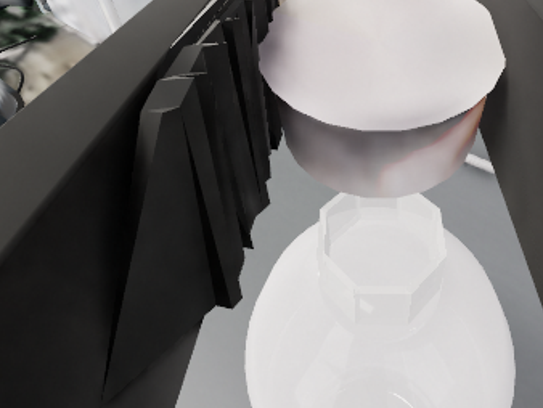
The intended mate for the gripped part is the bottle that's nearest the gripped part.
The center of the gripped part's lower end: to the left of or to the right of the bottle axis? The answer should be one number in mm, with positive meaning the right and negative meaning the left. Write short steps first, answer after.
Lower end at (378, 115), bottle at (380, 231)
Gap along the axis ≈ 28.3 mm
Pushed straight on, it lands at (376, 213)
Its miss has a component of 4.1 px to the left
Scale that way ≈ 5.0 px/mm
Offset = 4.1 / 5.0 = 0.8 mm
So: -0.8

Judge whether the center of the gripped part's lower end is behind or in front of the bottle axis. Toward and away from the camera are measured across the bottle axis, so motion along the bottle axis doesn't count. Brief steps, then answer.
Lower end at (378, 115), bottle at (380, 231)
Gap along the axis ≈ 28.3 mm
Pushed straight on, it lands at (376, 213)
Its miss has a component of 17.7 px away from the viewer
Scale that way ≈ 4.42 px/mm
Offset = 17.7 / 4.42 = 4.0 mm
So: Behind

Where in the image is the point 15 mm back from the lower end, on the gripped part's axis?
(379, 44)

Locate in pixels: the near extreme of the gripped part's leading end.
(376, 199)

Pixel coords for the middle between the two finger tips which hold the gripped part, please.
(377, 25)
